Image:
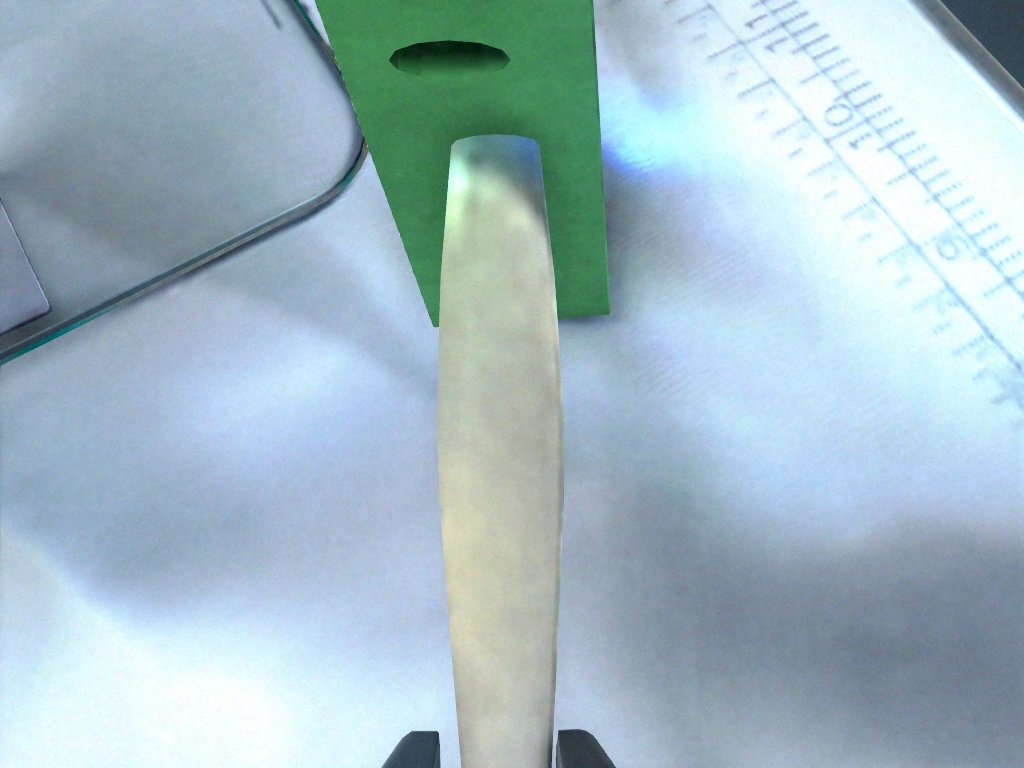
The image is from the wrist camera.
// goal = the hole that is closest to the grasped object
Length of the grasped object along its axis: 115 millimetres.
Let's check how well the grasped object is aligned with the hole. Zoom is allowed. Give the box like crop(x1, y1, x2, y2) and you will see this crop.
crop(250, 0, 850, 600)
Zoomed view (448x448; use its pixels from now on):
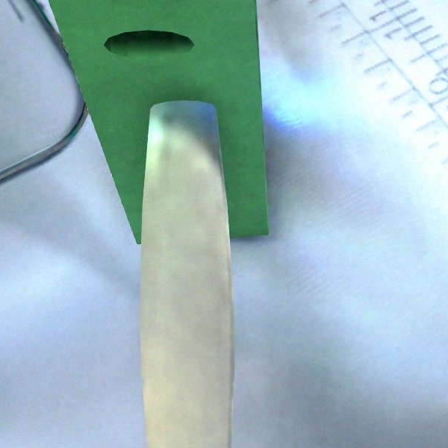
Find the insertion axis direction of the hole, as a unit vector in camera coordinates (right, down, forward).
[-0.03, -0.91, 0.41]
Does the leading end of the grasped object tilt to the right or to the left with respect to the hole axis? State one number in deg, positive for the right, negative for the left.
0
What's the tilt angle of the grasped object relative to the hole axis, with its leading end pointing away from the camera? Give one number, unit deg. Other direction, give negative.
0
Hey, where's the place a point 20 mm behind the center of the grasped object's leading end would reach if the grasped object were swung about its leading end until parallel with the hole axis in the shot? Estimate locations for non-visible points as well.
(186, 223)
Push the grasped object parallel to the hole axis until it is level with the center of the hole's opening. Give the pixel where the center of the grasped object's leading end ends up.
(181, 64)
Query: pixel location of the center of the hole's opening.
(149, 44)
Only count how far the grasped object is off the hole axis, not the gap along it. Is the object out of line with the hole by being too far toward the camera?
No
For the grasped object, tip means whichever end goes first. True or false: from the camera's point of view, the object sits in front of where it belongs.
False
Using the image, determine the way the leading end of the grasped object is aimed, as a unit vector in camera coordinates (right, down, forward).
[-0.02, -0.91, 0.41]
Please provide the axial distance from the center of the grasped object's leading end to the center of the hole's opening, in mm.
8 mm
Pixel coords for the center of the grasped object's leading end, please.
(183, 108)
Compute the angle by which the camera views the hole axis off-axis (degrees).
50°
